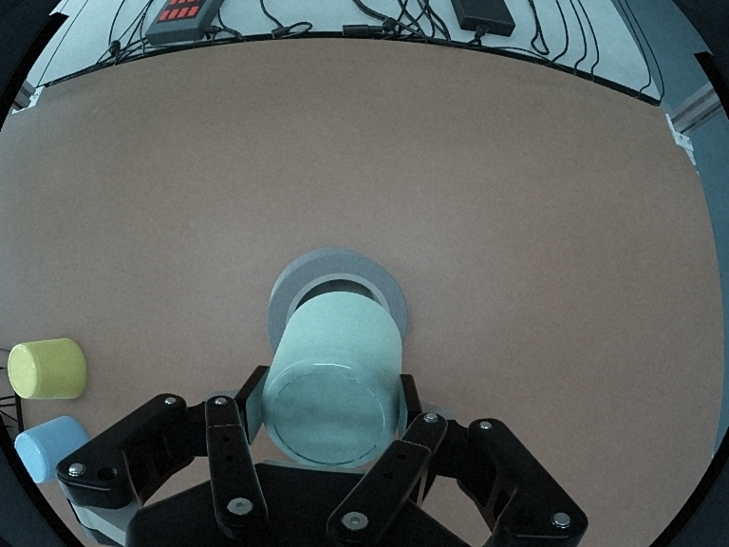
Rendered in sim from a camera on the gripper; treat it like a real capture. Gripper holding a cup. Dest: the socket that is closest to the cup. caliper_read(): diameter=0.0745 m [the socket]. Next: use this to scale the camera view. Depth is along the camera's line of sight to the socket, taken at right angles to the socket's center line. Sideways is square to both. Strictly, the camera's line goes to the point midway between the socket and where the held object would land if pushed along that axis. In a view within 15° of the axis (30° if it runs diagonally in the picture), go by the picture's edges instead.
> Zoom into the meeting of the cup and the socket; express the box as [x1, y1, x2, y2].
[230, 210, 450, 430]
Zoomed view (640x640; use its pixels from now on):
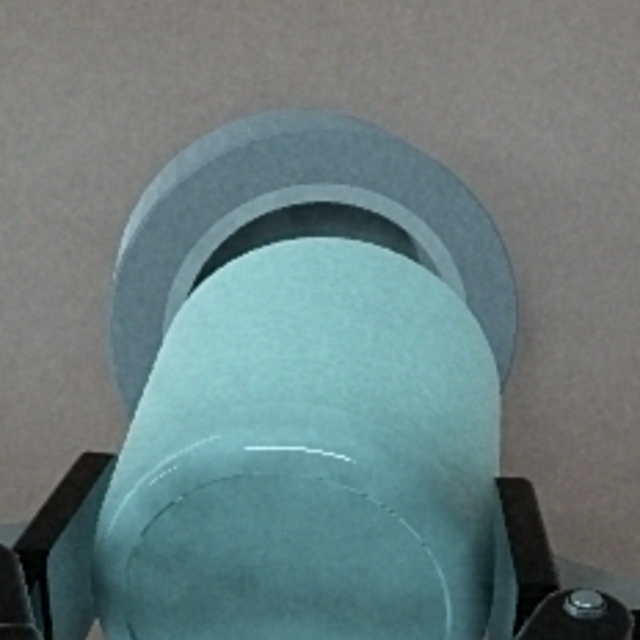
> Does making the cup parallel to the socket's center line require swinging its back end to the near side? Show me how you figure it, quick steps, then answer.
Leading end at (325, 406)
50 mm back along its center line: (303, 517)
If it were straight, that would be at (371, 519)
The difference has a component of 23.8 px to the near side
At about 5.12 px/mm, that's 23.8 / 5.12 = 4.6 mm
Its back end leans asin(4.6 / 50) = 5° that way, so its leading end points to the far side
Answer: no
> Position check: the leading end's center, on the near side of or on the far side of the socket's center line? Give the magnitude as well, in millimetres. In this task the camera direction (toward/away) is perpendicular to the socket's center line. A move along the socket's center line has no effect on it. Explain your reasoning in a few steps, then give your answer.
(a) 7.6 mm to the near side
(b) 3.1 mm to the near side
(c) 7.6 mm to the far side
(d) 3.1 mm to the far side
Leading end at (325, 406), socket at (318, 336)
Gap along the axis ≈ 61.6 mm
Pushed straight in, it lands at (291, 318)
Its miss has a component of 26.5 px to the near side
Scale that way ≈ 3.48 px/mm
Offset = 26.5 / 3.48 = 7.6 mm
Answer: a
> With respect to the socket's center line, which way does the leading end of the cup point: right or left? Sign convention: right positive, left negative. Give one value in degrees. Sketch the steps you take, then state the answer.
Leading end at (325, 406)
50 mm back along its center line: (303, 517)
If it were straight, that would be at (371, 519)
The difference has a component of 60.7 px left
At about 5.97 px/mm, that's 60.7 / 5.97 = 10.2 mm
Its back end leans asin(10.2 / 50) = 12° that way, so its leading end points right
Answer: 12
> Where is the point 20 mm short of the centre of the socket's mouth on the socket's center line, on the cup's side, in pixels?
(330, 361)
